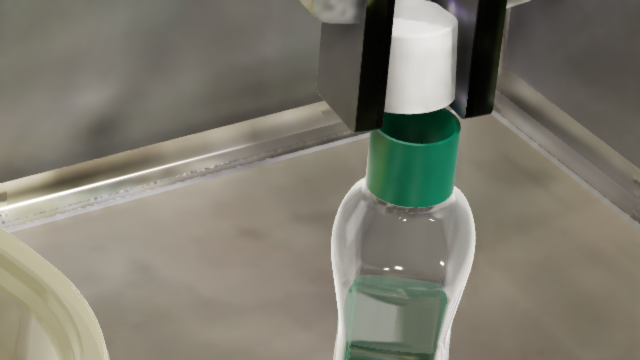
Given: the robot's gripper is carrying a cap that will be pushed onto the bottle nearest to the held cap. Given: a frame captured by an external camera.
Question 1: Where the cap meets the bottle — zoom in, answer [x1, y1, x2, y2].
[310, 0, 500, 190]
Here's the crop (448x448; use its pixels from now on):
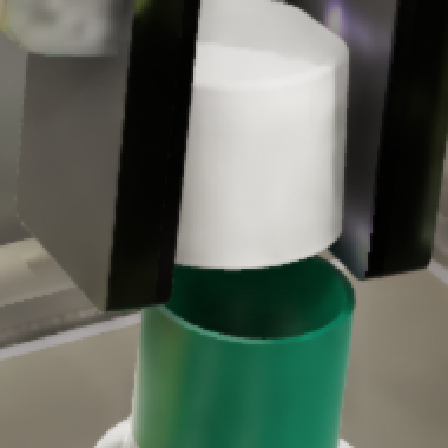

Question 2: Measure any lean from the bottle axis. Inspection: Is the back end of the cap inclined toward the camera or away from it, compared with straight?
The back end is inclined 6° away from the camera.

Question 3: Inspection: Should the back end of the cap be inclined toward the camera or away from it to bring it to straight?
The back end should be inclined 6° toward the camera.

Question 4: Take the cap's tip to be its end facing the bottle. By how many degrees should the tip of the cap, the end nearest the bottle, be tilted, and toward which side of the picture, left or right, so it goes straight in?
4° to the left

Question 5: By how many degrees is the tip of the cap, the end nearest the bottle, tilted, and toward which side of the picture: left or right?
4° to the right
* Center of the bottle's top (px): (249, 289)
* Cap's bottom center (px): (222, 221)
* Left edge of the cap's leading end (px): (101, 216)
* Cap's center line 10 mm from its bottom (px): (225, 123)
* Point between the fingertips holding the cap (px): (217, 236)
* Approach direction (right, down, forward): [-0.07, 0.85, 0.52]
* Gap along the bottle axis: 7.0 mm
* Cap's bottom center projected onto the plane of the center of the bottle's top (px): (215, 285)
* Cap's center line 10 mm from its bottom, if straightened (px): (232, 129)
